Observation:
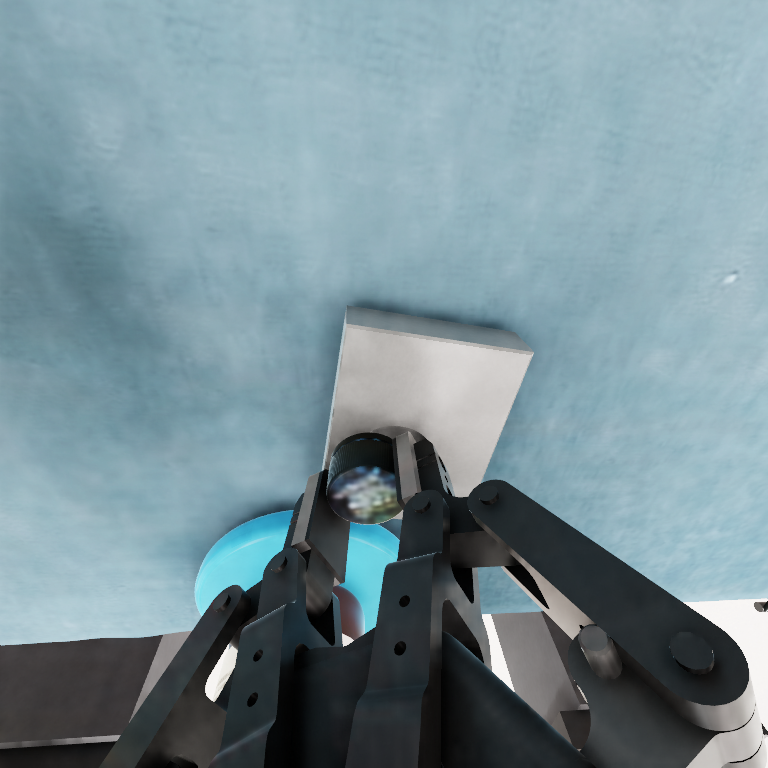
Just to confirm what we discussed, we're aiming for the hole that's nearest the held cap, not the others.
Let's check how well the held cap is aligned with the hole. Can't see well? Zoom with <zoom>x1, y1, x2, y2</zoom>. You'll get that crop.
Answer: <zoom>230, 330, 460, 560</zoom>
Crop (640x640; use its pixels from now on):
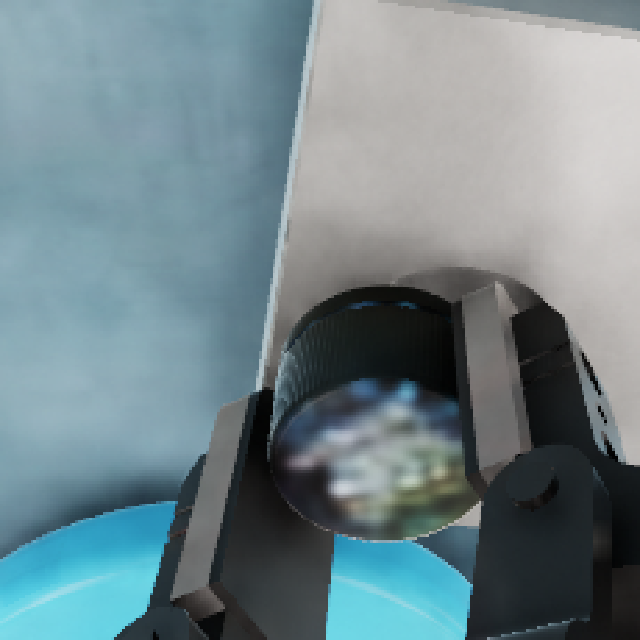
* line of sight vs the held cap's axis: 40.6°

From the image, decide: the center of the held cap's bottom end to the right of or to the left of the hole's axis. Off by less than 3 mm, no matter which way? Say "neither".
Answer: left

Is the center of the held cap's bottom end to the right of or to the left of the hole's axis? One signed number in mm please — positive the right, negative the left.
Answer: -10
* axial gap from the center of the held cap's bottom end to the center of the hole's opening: 1 mm
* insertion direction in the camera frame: [-0.07, -0.49, 0.87]
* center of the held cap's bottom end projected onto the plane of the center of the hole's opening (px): (385, 366)
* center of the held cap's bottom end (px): (385, 368)
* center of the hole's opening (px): (453, 360)
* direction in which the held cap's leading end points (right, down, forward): [-0.06, -0.49, 0.87]
